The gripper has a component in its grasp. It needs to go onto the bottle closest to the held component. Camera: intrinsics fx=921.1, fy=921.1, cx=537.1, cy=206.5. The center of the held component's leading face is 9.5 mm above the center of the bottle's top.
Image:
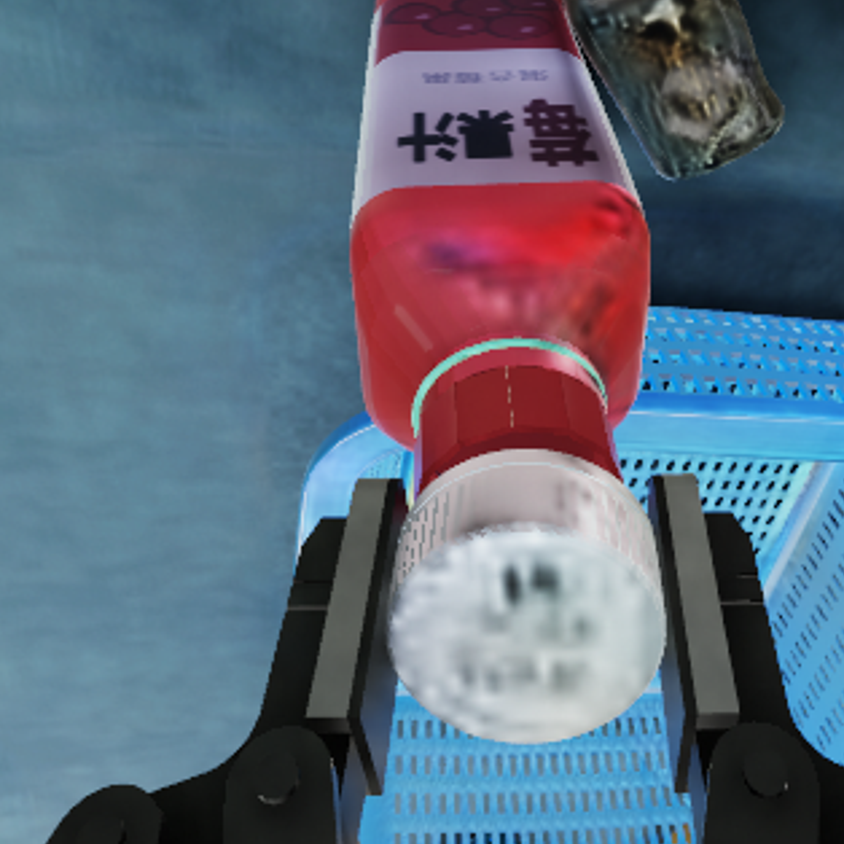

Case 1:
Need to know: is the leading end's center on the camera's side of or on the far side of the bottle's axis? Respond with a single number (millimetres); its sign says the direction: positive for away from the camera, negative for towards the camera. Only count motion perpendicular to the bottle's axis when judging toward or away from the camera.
2.2
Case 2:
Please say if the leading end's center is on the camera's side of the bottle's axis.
no
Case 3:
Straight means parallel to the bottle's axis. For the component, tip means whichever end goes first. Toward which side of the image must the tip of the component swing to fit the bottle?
Left
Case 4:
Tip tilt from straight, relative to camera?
13.8° away from the camera.
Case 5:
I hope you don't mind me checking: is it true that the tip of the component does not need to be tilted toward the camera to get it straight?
No
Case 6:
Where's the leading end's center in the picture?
(527, 559)
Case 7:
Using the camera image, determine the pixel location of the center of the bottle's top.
(520, 499)
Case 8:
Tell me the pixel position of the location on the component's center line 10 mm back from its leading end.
(526, 607)
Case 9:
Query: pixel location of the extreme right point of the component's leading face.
(656, 549)
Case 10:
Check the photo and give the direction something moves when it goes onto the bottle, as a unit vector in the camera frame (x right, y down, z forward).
[-0.11, -0.54, 0.83]
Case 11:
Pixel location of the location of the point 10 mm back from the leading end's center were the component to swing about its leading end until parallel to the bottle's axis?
(533, 618)
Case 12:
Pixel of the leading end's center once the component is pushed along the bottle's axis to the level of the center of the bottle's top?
(521, 508)
